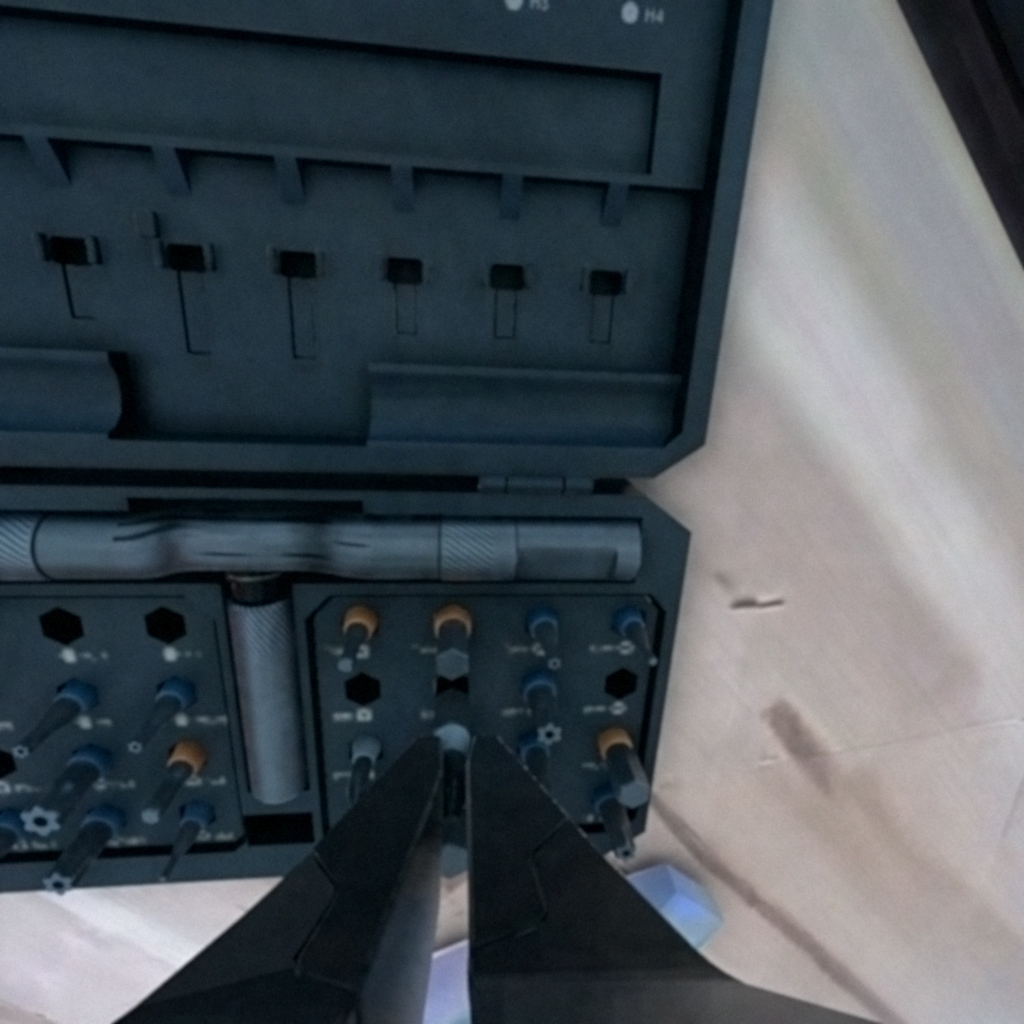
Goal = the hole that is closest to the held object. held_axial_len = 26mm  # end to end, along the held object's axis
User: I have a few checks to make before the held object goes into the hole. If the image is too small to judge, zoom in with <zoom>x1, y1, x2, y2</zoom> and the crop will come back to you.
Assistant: <zoom>330, 620, 590, 880</zoom>
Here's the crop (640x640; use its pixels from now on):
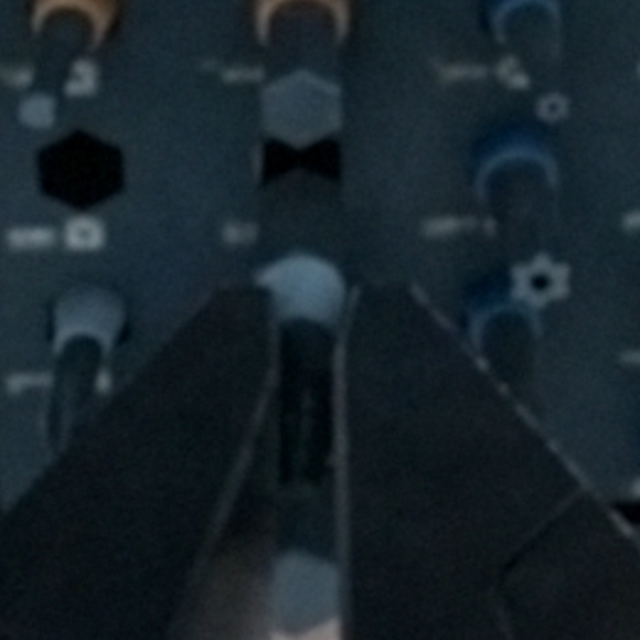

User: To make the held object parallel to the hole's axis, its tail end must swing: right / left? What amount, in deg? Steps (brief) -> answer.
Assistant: Leading end at (300, 202)
20 mm back along its center line: (298, 412)
If it were straight, that would be at (297, 408)
The difference has a component of 1.3 px right
At about 16.15 px/mm, that's 1.3 / 16.15 = 0.1 mm
Its tail end leans asin(0.1 / 20) = 0° that way
Final answer: 0°

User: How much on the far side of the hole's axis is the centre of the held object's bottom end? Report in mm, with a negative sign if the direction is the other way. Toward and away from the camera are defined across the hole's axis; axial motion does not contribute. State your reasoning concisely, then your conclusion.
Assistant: Leading end at (300, 202), hole at (300, 166)
Gap along the axis ≈ 8.6 mm
Pushed straight in, it lands at (301, 135)
Its miss has a component of 30.6 px toward the camera
Scale that way ≈ 10.28 px/mm
Offset = 30.6 / 10.28 = 3.0 mm
Final answer: -3.0

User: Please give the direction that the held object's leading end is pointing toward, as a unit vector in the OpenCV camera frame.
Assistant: [-0.10, -0.32, 0.94]

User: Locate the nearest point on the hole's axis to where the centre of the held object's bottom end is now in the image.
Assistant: (299, 234)

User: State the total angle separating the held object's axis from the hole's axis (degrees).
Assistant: 1
